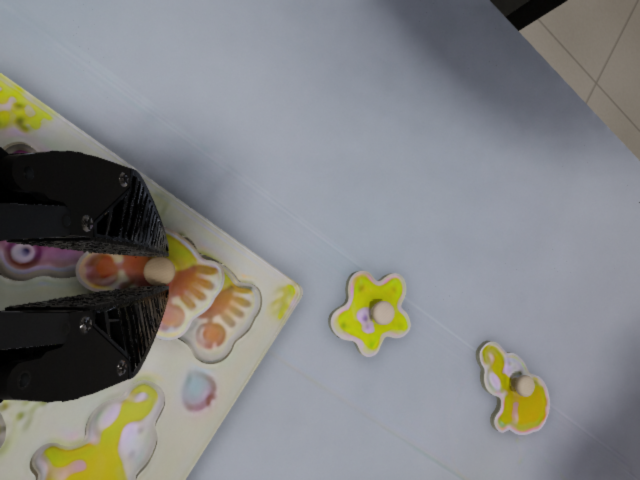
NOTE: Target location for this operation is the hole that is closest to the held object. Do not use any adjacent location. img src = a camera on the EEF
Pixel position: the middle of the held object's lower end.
(153, 273)

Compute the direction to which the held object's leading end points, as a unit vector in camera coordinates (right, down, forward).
[-0.36, 0.05, 0.93]

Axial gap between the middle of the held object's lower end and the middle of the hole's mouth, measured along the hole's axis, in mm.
Unclear from nearly end-on: probably 0 to 19 mm. A side view would help.

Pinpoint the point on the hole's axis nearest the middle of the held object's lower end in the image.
(196, 301)

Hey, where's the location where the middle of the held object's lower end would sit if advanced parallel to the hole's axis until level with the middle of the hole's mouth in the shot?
(153, 273)

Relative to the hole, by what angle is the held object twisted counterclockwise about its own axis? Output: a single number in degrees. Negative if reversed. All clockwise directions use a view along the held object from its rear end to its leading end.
-2.5

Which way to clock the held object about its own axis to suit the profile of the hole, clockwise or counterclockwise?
Counterclockwise

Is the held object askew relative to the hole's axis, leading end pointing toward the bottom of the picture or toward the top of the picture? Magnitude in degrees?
0.0°

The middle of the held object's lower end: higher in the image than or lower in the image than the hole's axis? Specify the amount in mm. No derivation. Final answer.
13 mm higher

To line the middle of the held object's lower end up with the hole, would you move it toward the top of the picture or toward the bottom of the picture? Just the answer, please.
Down
